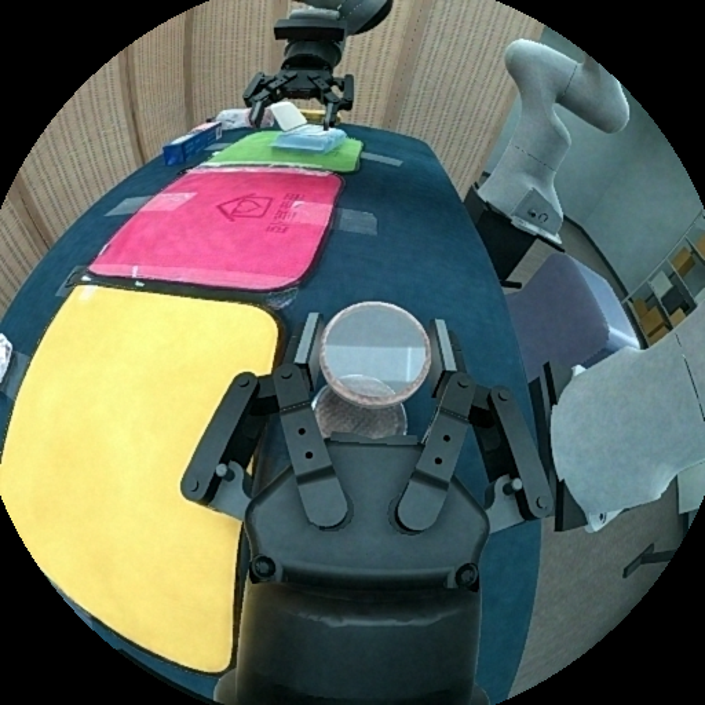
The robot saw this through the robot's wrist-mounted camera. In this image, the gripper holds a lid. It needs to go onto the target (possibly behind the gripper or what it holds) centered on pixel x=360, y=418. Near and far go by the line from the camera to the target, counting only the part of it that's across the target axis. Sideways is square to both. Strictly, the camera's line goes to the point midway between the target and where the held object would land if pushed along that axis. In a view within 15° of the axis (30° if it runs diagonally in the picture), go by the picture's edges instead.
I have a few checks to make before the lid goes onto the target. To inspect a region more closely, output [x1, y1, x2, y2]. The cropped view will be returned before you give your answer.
[230, 220, 540, 530]
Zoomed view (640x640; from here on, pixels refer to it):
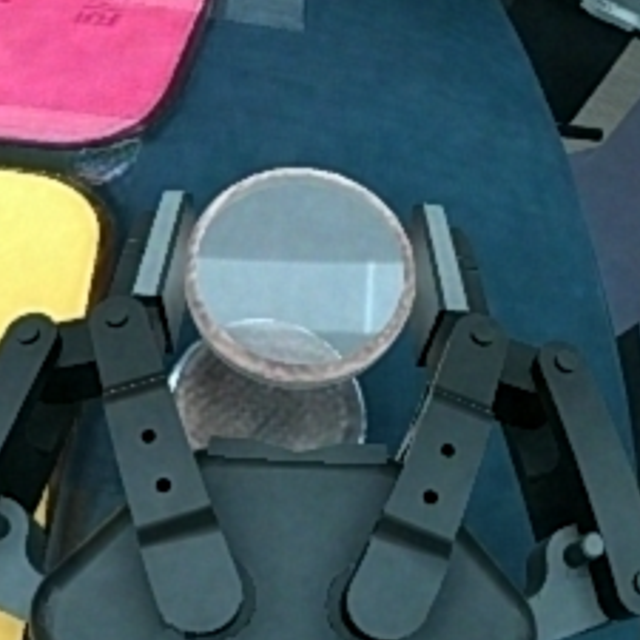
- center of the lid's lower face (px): (298, 279)
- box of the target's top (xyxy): [171, 320, 363, 506]
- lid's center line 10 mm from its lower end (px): (301, 262)
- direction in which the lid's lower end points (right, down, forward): [0.02, 0.41, 0.91]
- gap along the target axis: 18.2 mm
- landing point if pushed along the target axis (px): (284, 309)
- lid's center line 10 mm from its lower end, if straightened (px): (308, 259)

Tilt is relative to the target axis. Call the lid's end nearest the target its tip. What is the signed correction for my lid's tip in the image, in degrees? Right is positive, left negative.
-6°

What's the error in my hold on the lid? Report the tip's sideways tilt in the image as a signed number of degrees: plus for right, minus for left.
6°

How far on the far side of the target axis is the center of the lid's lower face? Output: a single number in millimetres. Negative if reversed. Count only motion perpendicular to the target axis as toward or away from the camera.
29.2

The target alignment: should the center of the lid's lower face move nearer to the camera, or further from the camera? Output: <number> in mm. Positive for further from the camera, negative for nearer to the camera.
-29.2

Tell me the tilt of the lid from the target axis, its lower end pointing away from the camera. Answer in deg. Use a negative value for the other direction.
10

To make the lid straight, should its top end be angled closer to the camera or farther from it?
It should be angled farther from the camera.
